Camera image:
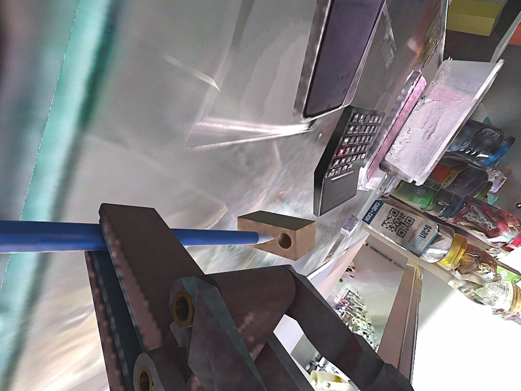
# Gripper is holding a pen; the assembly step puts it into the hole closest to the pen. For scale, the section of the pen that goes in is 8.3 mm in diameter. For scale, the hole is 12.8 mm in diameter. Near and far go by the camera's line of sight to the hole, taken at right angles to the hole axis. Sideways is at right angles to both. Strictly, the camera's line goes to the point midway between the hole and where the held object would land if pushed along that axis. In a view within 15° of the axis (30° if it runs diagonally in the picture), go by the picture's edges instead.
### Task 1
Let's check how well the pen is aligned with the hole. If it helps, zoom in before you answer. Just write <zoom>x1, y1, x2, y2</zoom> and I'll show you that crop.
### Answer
<zoom>230, 180, 330, 280</zoom>
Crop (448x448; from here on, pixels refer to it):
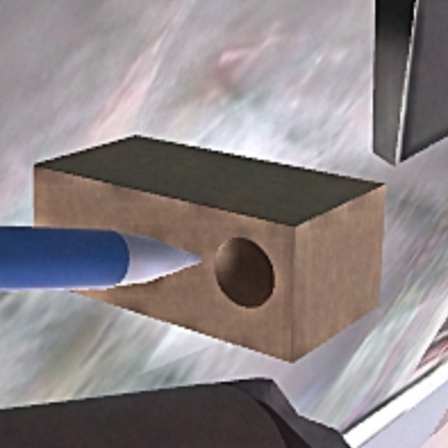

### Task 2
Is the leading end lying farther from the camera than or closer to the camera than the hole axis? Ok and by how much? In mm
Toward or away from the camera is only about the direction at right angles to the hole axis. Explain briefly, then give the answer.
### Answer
Leading end at (200, 259), hole at (243, 272)
Gap along the axis ≈ 20.6 mm
Pushed straight in, it lands at (268, 227)
Its miss has a component of 41.5 px closer to the camera
Scale that way ≈ 4.56 px/mm
Offset = 41.5 / 4.56 = 9.1 mm
Answer: closer, 9.1 mm

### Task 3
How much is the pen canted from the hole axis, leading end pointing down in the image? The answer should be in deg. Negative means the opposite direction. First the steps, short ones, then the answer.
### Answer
Leading end at (200, 259)
30 mm back along its center line: (69, 258)
If it were straight, that would be at (75, 316)
The difference has a component of 54.7 px up in the image
At about 7.32 px/mm, that's 54.7 / 7.32 = 7.5 mm
Its rear end leans asin(7.5 / 30) = 14° that way, so its leading end points down in the image
Answer: +14
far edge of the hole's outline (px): (218, 284)
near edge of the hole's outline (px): (270, 260)
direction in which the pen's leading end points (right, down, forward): [0.65, 0.13, 0.75]
